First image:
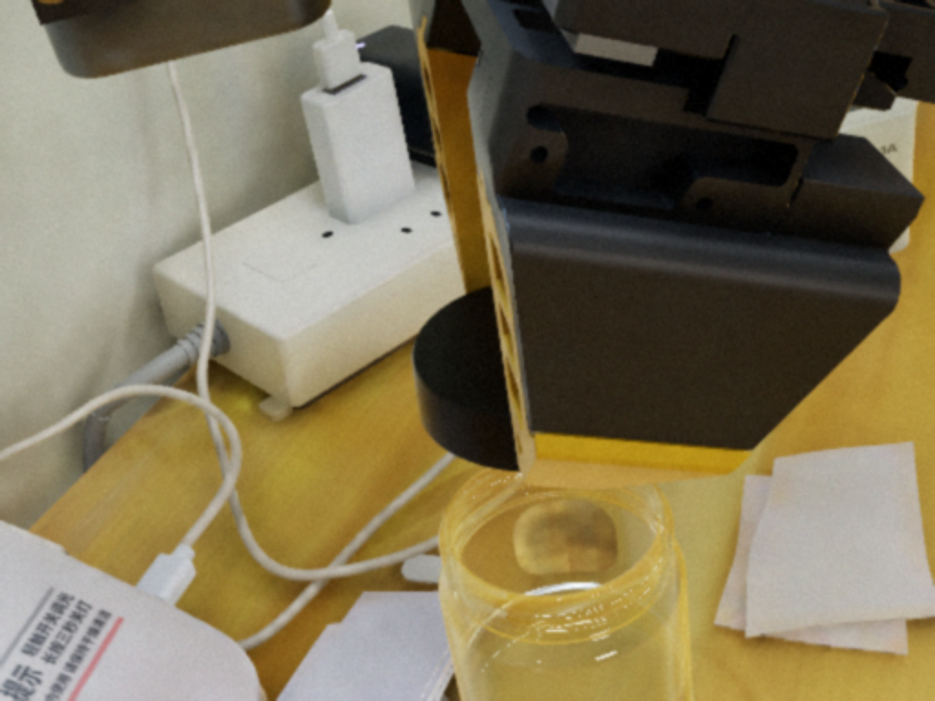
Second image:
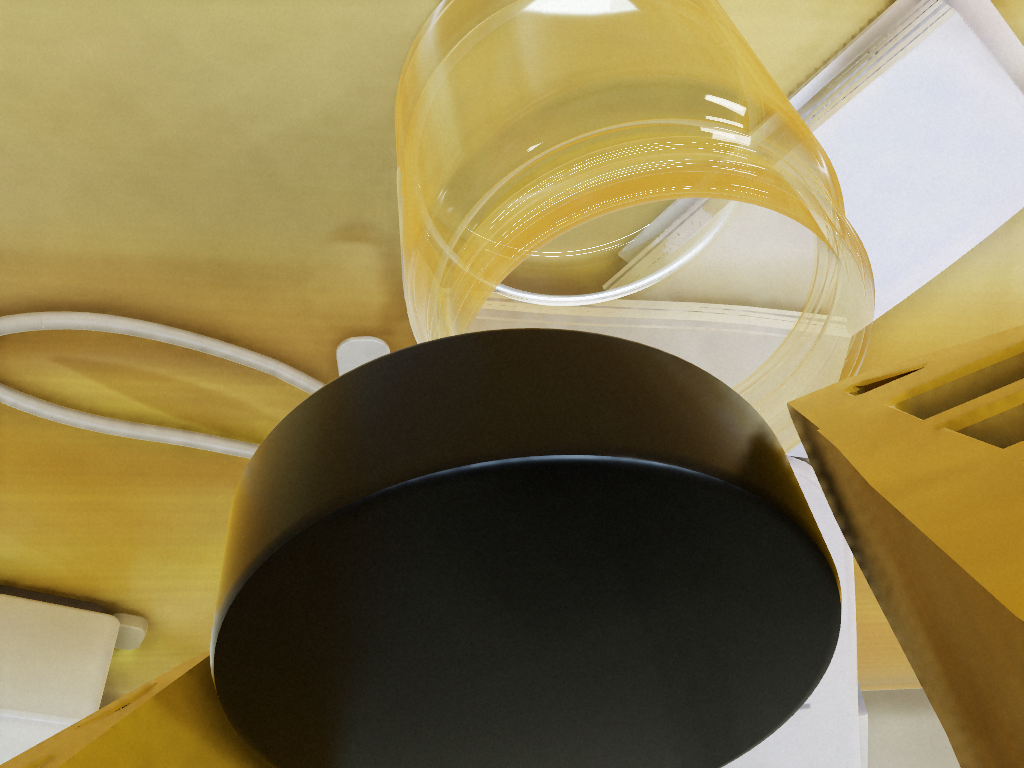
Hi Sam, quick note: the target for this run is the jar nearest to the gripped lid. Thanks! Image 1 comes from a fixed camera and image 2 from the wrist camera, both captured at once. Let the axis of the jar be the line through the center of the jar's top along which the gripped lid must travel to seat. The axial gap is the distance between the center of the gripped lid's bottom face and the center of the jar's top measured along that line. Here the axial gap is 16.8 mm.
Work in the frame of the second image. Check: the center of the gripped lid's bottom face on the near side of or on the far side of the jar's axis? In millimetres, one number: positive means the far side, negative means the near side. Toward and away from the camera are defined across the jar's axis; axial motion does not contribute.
0.0

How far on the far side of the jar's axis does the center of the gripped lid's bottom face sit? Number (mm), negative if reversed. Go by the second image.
0.0

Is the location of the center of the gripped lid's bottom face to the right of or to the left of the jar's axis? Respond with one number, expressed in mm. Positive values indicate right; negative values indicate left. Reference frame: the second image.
-16.7

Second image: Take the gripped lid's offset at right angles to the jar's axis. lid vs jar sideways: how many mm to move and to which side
16.7 mm, right

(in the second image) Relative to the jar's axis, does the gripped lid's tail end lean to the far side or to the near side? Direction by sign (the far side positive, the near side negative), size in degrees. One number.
-2.9

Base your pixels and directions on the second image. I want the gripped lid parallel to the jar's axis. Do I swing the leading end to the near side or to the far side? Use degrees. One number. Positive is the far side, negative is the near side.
-2.9

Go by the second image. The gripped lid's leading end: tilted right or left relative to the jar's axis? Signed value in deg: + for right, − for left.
+0.4
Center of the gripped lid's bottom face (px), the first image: [545, 397]
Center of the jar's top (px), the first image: [553, 519]
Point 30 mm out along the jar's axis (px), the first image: [537, 394]
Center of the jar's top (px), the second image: [657, 372]
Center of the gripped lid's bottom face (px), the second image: [517, 544]
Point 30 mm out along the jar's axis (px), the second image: [746, 631]
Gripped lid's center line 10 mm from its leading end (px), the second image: [530, 640]
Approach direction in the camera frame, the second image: [-0.12, -0.68, 0.72]
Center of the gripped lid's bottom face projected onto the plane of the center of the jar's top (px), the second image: [496, 411]
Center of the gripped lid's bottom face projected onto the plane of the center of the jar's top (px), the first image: [553, 463]

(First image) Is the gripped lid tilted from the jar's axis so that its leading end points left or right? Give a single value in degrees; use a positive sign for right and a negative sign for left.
-2.9

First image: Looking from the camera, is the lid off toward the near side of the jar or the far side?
Far side

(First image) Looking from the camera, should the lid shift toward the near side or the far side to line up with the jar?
Near side
